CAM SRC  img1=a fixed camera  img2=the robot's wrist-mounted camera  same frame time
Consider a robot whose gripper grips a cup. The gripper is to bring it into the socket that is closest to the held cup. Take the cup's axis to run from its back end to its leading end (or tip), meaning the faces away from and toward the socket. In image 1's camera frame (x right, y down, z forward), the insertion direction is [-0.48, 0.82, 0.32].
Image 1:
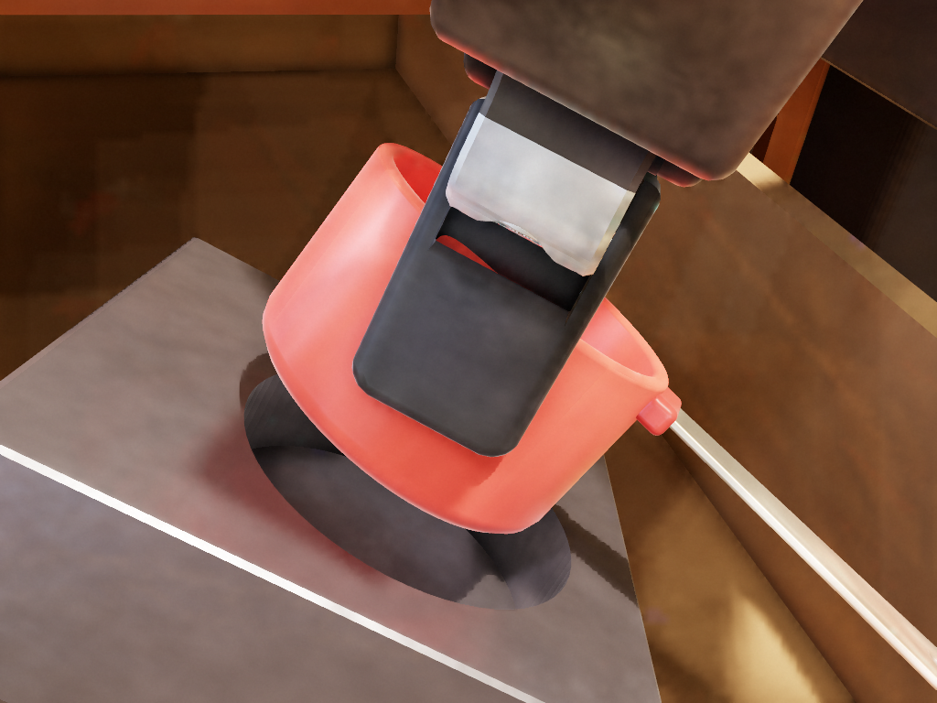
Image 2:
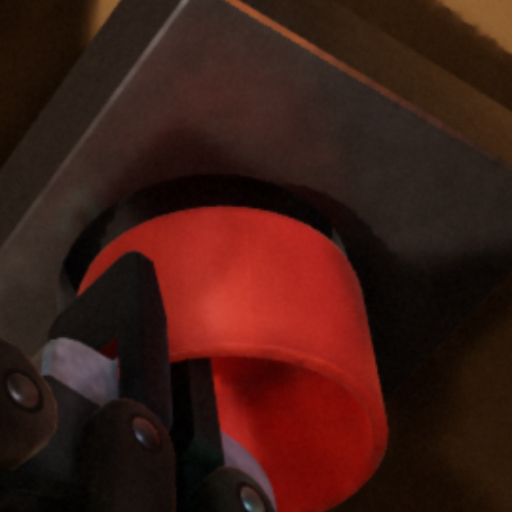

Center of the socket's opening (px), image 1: (415, 475)
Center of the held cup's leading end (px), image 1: (398, 416)
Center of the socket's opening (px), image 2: (205, 295)
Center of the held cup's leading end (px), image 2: (219, 296)
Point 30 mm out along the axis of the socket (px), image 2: (220, 416)
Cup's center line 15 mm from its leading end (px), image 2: (221, 365)
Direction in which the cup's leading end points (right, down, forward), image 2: [-0.03, -0.59, 0.81]
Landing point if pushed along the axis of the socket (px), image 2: (214, 263)
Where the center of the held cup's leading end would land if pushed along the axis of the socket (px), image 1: (371, 463)
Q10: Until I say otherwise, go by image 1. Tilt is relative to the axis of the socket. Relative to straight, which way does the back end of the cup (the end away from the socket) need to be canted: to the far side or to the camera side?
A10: Camera side
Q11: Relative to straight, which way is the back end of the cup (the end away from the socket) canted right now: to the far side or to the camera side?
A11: Far side
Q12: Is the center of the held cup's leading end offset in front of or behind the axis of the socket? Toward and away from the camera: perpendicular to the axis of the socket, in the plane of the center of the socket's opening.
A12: In front
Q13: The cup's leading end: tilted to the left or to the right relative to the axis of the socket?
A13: Left
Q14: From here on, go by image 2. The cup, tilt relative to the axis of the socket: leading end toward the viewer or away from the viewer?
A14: Toward
